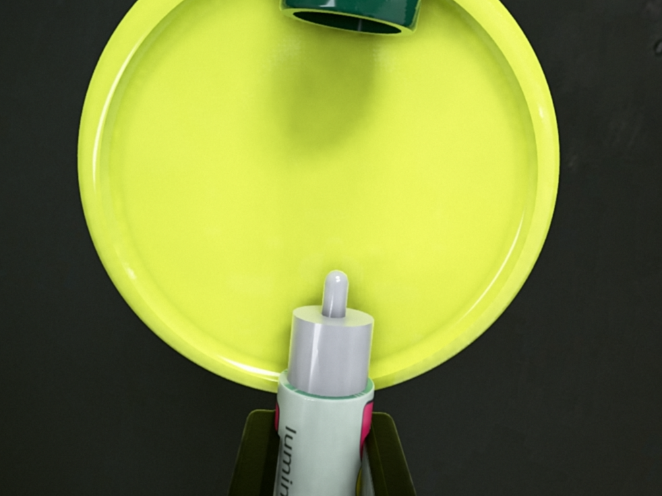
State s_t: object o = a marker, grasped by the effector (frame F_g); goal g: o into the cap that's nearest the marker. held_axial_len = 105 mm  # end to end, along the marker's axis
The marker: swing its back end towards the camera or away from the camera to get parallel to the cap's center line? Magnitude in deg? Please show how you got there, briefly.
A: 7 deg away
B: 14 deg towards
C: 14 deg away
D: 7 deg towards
If it were straight, the marker would be seen about 112° from end-on
It's seen about 98° from end-on
Its back end leans 112 - 98 = 14° towards the camera, so its leading end points away from the camera
=> C
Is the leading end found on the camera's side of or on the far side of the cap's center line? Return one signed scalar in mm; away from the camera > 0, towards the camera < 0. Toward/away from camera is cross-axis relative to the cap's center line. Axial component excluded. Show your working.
Leading end at x=337, y=270, cap at x=347, y=23
Gap along the axis ≈ 36.6 mm
Pushed straight in, it lands at x=377, y=29
Its miss has a component of 1.7 px away from the camera
Scale that way ≈ 0.92 px/mm
Offset = 1.7 / 0.92 = 1.8 mm
=> +1.8
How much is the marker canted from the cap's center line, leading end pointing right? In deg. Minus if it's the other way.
-4
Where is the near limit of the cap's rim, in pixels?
x=346, y=15
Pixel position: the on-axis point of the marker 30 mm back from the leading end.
x=322, y=444
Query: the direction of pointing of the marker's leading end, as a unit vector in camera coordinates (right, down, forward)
[0.09, -0.99, -0.09]
